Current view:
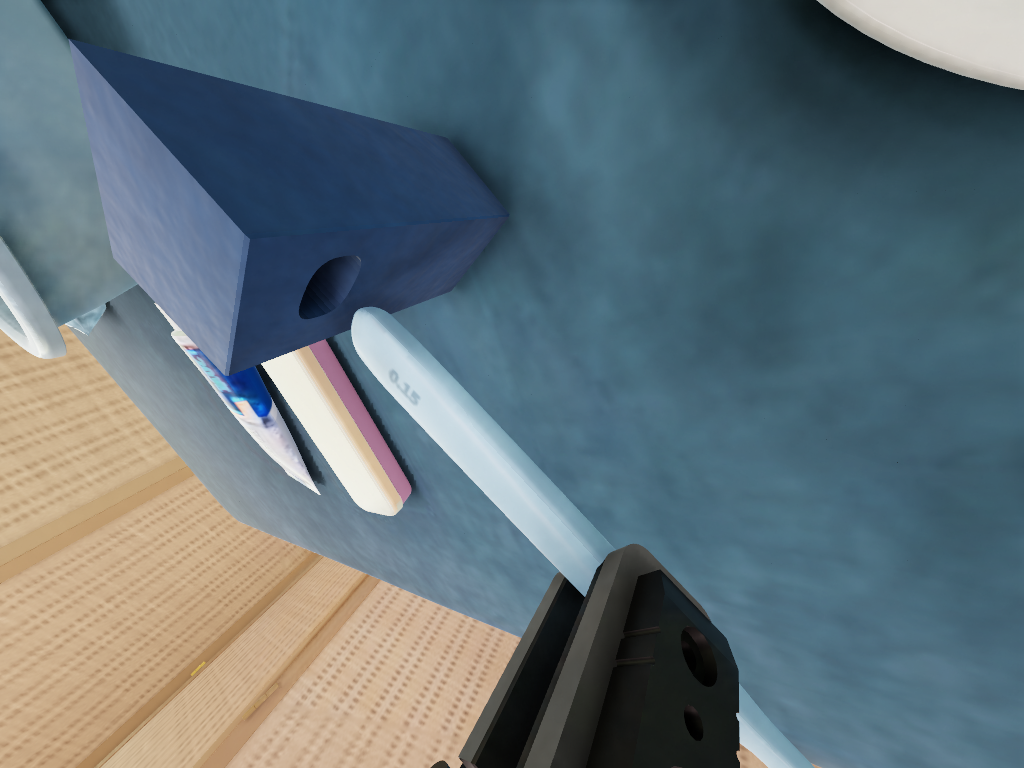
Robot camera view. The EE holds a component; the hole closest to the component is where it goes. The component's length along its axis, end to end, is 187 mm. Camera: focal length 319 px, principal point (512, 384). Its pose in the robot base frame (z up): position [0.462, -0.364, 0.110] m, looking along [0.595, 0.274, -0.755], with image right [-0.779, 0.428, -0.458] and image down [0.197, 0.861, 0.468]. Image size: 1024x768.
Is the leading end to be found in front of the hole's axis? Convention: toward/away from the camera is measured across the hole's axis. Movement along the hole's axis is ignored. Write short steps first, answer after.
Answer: Leading end at (356, 315), hole at (330, 289)
Gap along the axis ≈ 4.3 mm
Pushed straight in, it lands at (344, 301)
Its miss has a component of 18.6 px away from the viewer
Scale that way ≈ 2.07 px/mm
Offset = 18.6 / 2.07 = 9.0 mm
=> no

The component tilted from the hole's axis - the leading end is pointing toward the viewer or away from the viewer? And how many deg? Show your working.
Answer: If it were straight, the component would be seen about 69° from end-on
It's seen about 56° from end-on
Its back end leans 69 - 56 = 13° toward the viewer, so its leading end points away from the viewer
=> 13° away

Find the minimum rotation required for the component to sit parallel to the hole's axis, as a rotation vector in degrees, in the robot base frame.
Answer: [-6, -2, -11]

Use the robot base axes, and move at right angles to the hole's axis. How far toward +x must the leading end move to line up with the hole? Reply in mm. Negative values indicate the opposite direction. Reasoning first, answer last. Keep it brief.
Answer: Move to the right ≈ -0.5 mm, along [-0.57, -0.19, -0.80]
Move away from the viewer ≈ -9.0 mm, along [0.76, 0.25, -0.60]
x: -0.5 × -0.57 + -9.0 × 0.76 = -6.6 mm
=> -6.6

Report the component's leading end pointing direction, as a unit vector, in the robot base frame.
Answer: [0.48, -0.87, -0.12]

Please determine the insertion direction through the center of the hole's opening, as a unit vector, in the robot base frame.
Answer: [0.31, -0.95, 0.00]
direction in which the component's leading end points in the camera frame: [-0.69, -0.71, 0.14]
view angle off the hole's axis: 64°
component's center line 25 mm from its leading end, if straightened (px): (424, 392)
